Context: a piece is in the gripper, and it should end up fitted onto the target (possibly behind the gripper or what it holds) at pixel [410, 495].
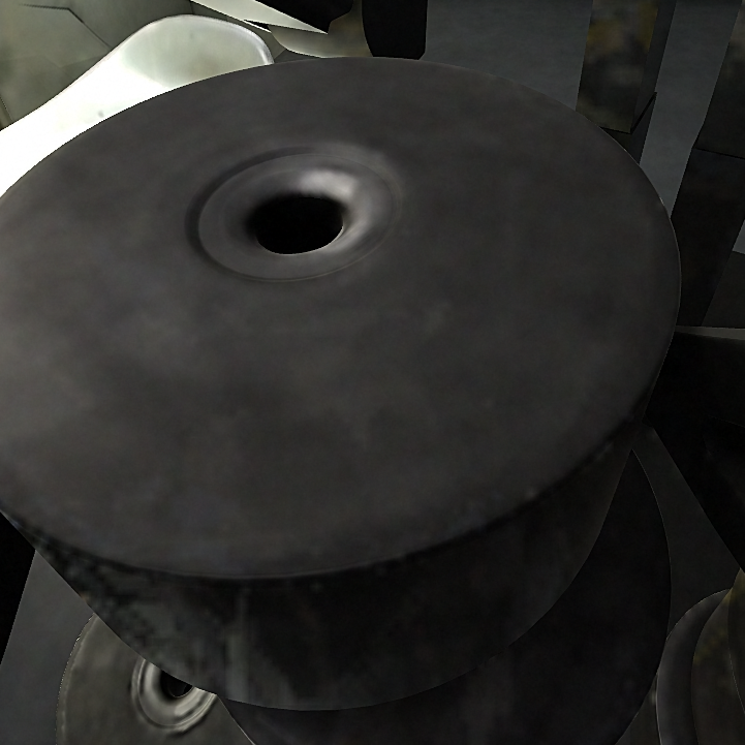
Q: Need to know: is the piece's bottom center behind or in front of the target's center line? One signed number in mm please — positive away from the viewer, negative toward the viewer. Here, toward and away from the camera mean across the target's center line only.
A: 7.0

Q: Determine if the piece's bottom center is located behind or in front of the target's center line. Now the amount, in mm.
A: behind, 7.0 mm

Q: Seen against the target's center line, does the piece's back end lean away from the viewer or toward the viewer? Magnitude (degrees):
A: 0 degrees

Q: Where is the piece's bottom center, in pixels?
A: [326, 377]

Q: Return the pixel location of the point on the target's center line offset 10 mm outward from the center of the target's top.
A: [408, 470]

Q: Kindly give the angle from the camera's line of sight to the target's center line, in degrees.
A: 27 degrees

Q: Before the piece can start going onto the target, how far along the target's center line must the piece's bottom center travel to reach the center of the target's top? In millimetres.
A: 32.7 mm

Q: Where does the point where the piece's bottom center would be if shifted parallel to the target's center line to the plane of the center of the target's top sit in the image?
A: [343, 470]

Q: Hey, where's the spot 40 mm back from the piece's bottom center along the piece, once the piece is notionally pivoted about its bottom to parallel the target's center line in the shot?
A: [295, 206]

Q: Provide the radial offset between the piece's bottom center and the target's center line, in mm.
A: 15.1 mm
